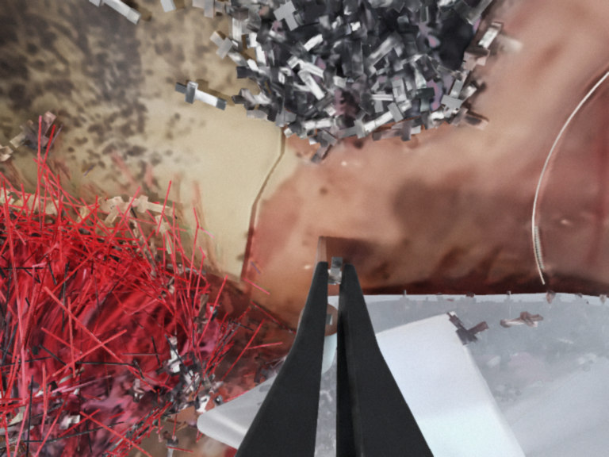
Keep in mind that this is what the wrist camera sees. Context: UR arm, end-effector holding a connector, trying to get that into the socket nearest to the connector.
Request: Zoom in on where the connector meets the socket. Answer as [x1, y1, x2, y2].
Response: [240, 210, 400, 370]
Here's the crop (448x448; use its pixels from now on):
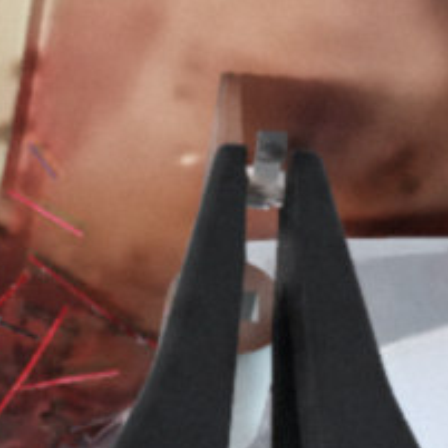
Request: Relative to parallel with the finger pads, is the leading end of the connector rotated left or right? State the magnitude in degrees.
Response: 0°
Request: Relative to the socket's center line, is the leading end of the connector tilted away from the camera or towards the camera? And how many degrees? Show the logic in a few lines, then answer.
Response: If it were straight, the connector would be seen about 46° from end-on
It's seen about 22° from end-on
Its back end leans 46 - 22 = 24° towards the camera, so its leading end points away from the camera
Answer: Away, 24°
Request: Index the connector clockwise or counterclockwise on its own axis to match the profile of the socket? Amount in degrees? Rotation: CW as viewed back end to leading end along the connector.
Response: Counterclockwise, 1°
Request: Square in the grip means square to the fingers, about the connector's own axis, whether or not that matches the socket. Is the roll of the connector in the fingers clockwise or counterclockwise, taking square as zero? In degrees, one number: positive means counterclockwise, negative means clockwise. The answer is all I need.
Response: -1
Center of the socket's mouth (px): (227, 303)
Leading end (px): (257, 203)
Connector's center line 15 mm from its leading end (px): (268, 158)
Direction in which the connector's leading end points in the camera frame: [-0.03, 0.49, 0.87]
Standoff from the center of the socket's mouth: 20.9 mm
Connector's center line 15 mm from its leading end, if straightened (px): (277, 118)
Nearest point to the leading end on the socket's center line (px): (250, 201)
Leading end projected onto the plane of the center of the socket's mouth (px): (234, 305)
